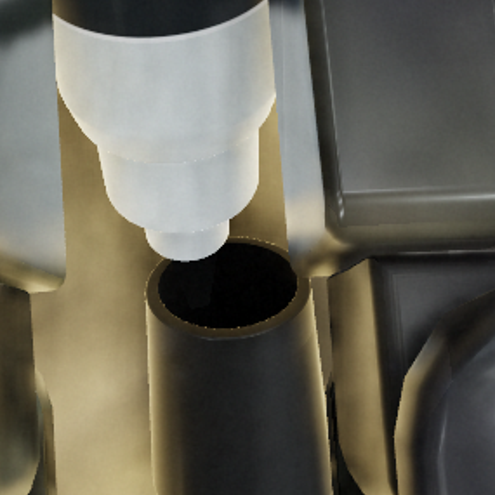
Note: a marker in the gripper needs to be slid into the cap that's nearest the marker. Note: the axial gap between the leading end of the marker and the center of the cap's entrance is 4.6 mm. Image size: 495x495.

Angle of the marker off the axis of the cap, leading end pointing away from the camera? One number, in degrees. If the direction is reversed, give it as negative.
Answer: 13
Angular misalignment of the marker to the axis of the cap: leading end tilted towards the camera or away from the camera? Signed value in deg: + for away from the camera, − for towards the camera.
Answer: 13
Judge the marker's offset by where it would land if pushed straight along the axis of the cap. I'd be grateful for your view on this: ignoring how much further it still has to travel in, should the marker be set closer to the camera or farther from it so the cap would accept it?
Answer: farther
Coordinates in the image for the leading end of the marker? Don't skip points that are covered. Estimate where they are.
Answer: x=195, y=293
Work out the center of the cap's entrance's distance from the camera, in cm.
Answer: 9.7 cm
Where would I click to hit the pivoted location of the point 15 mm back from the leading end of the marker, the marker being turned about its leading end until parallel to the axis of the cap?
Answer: x=181, y=138
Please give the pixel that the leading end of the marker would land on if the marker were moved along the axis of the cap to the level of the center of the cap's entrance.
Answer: x=199, y=336
